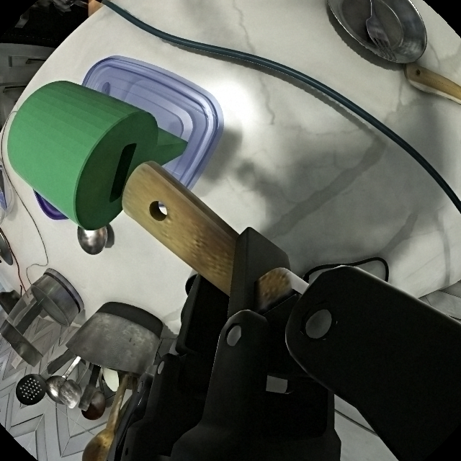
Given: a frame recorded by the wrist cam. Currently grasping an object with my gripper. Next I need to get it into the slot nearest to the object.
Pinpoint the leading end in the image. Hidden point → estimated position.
(130, 180)

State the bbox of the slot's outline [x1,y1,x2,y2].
[108, 142, 137, 204]

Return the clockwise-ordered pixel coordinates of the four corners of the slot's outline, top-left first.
(124, 145), (137, 142), (120, 196), (108, 204)

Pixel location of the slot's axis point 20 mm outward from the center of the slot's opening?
(156, 194)

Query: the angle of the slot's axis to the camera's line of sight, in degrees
63

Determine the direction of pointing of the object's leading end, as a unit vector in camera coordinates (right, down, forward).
[-0.77, -0.64, -0.08]

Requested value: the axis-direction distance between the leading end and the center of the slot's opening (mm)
8.4

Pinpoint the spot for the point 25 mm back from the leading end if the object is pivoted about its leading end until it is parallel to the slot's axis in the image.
(179, 209)

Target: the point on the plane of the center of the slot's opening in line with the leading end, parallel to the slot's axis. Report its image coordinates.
(115, 172)

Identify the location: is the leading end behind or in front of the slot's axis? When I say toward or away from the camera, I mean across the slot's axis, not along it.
In front

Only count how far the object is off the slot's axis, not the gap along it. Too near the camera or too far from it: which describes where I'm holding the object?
Too near the camera.

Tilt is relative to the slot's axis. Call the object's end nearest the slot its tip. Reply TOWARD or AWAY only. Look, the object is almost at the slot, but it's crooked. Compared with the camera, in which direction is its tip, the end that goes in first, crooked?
AWAY

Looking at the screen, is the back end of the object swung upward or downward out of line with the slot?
downward

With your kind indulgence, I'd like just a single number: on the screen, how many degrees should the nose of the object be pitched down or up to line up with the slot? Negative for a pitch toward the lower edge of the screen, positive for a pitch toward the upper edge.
-10°
